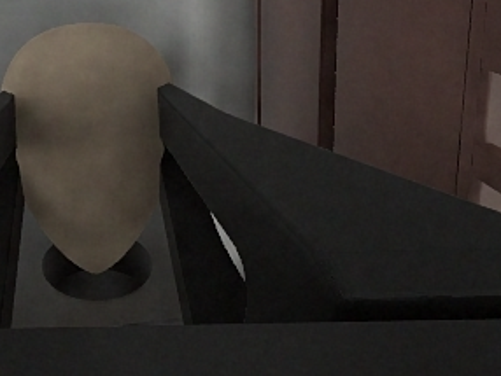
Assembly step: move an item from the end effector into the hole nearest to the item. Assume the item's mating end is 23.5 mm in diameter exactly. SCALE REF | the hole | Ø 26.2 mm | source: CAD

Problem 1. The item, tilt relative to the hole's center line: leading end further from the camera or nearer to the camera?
nearer
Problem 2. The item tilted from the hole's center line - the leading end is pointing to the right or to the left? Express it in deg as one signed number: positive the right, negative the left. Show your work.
Leading end at (96, 272)
50 mm back along its center line: (84, 54)
If it were straight, that would be at (86, 60)
The difference has a component of 1.4 px to the left
At about 4.62 px/mm, that's 1.4 / 4.62 = 0.3 mm
Its rear end leans asin(0.3 / 50) = 0° that way
=> 0
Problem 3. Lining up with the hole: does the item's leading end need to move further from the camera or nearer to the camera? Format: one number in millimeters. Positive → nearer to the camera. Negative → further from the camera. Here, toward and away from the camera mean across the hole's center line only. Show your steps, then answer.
Leading end at (96, 272), hole at (96, 261)
Gap along the axis ≈ 1.1 mm
Pushed straight in, it lands at (96, 277)
Its miss has a component of 15.4 px nearer to the camera
Scale that way ≈ 2.78 px/mm
Offset = 15.4 / 2.78 = 5.5 mm
=> -5.5
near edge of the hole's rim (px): (98, 300)
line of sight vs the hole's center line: 55 degrees
